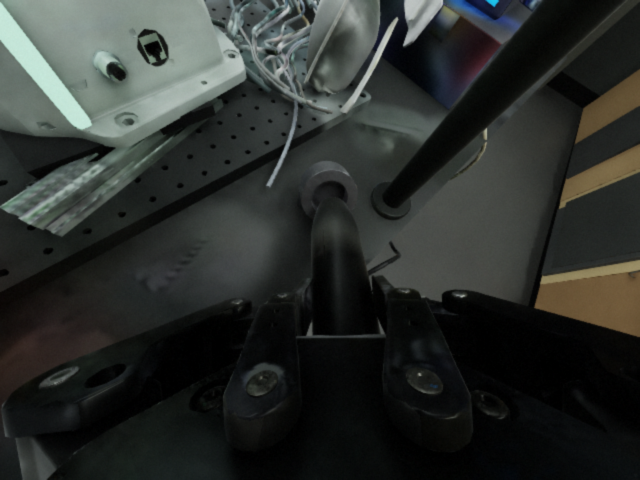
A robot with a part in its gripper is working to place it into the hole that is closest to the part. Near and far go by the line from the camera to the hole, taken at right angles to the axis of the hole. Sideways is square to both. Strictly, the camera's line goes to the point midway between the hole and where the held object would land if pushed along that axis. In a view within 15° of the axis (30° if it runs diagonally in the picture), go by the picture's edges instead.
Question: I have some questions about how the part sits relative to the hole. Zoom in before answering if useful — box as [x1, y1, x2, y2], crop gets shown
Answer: [230, 160, 420, 350]
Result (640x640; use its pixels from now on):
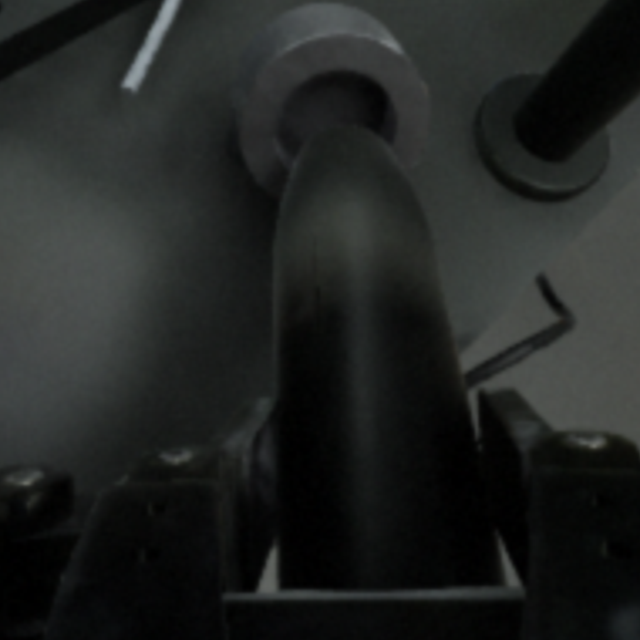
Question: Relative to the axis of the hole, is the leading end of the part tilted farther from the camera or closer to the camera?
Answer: closer
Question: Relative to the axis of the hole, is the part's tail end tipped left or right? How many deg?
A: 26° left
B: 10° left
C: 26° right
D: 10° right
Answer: B
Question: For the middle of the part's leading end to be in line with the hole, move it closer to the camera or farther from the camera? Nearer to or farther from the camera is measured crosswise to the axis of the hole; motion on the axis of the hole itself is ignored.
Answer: closer
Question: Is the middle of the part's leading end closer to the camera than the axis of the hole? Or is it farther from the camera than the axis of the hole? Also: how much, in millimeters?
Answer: farther, 6 mm
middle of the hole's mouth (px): [335, 131]
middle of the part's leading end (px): [342, 158]
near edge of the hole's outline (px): [314, 75]
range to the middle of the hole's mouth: 18.8 cm
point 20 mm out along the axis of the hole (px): [349, 165]
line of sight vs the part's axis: 43°
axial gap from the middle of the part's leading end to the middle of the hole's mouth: 5 mm
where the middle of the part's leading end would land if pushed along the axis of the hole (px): [339, 150]
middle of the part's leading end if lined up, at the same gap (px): [338, 138]
